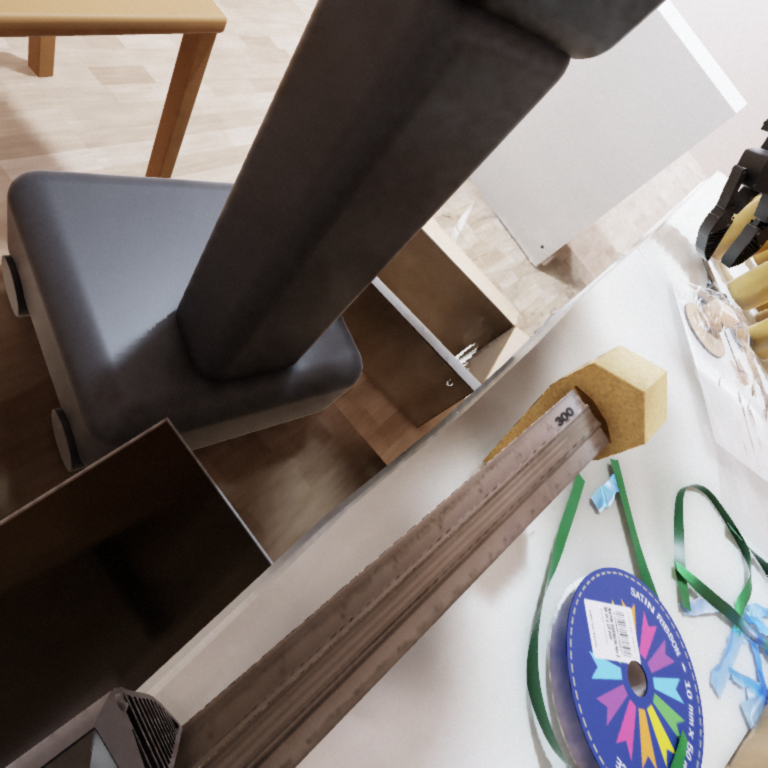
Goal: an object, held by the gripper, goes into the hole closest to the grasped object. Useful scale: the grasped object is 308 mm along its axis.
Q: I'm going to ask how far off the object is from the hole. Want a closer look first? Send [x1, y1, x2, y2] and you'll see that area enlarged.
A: [440, 310, 680, 550]
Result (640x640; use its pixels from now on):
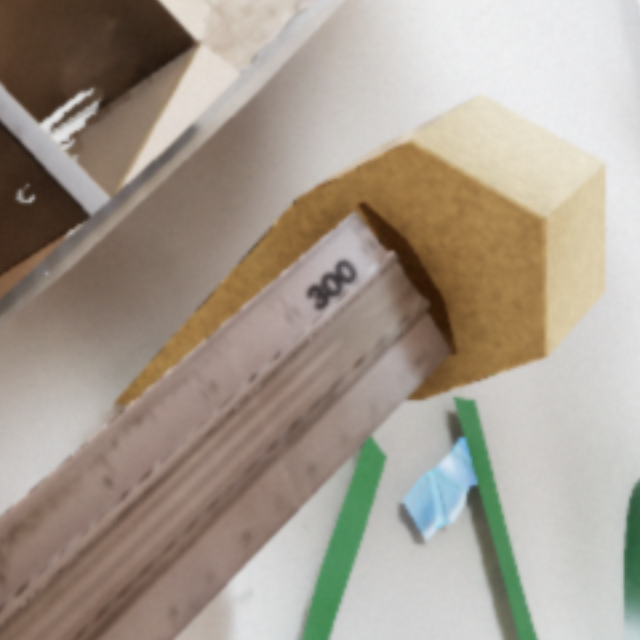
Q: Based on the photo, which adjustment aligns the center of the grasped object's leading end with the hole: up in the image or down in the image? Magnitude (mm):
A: Down, 0.5 mm
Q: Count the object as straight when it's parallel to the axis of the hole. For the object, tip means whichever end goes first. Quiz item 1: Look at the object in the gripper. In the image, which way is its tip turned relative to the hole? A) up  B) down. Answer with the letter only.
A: A
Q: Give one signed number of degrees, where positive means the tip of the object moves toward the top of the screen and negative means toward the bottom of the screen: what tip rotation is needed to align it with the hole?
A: -13
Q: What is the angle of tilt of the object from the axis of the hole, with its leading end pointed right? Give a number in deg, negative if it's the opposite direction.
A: 5
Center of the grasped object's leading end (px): [406, 280]
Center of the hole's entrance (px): [415, 274]
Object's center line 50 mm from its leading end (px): [253, 424]
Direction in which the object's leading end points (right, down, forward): [0.73, -0.46, 0.51]
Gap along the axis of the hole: 4.7 mm
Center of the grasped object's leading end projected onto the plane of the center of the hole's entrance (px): [416, 272]
